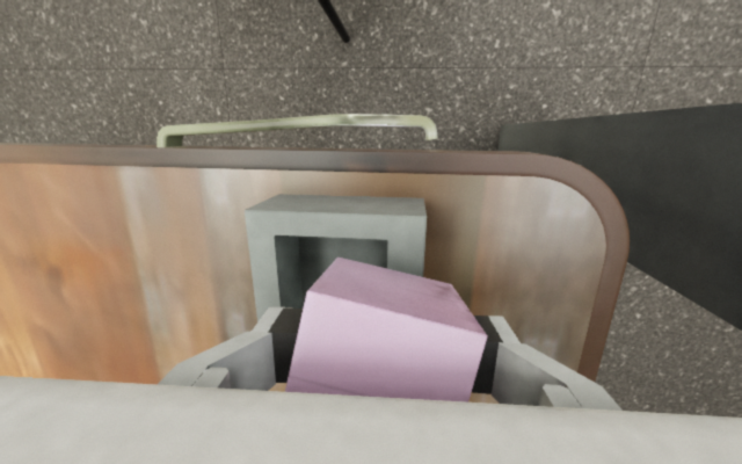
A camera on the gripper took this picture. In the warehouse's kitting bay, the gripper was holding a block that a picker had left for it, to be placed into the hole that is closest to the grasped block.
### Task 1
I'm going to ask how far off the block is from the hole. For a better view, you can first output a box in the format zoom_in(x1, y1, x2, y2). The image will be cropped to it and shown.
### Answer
zoom_in(170, 94, 540, 464)
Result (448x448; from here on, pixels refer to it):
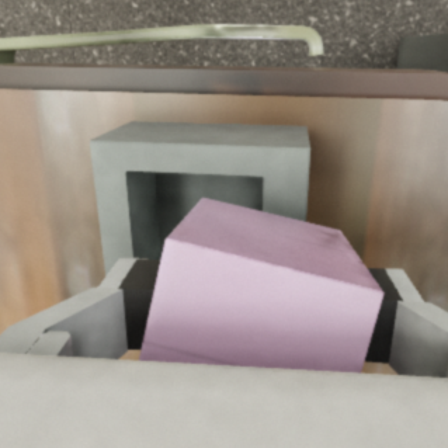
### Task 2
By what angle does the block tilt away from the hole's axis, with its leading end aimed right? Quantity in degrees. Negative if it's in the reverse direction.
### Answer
0
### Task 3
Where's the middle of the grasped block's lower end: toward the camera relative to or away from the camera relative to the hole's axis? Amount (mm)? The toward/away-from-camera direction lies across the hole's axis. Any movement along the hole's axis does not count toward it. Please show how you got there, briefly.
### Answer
Leading end at (254,280), hole at (195,237)
Gap along the axis ≈ 9.8 mm
Pushed straight in, it lands at (257,265)
Its miss has a component of 6.5 px away from the camera
Scale that way ≈ 2.32 px/mm
Offset = 6.5 / 2.32 = 2.8 mm
Answer: Away, 2.8 mm
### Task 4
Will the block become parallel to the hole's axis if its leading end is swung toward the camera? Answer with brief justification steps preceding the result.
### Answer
Leading end at (254,280)
30 mm back along its center line: (252,324)
If it were straight, that would be at (244,342)
The difference has a component of 18.6 px toward the camera
At about 2.95 px/mm, that's 18.6 / 2.95 = 6.3 mm
Its rear end leans asin(6.3 / 30) = 12° that way, so its leading end points away from the camera
Answer: Yes
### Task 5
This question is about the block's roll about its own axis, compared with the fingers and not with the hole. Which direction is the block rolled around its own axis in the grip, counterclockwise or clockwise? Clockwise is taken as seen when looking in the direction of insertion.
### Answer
Clockwise
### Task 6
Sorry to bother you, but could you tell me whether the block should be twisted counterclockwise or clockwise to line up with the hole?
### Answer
Counterclockwise
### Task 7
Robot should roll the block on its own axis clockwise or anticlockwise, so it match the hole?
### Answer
anticlockwise
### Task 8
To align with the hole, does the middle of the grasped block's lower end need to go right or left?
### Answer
Left
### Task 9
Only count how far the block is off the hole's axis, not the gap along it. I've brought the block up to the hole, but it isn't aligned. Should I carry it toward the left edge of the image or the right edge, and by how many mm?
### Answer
The left edge, 25.5 mm
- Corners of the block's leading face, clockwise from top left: (202,196), (341,230), (305,361), (172,328)
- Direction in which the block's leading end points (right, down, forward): [0.06, -0.10, 0.99]
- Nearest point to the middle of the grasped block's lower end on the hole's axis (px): (188,250)
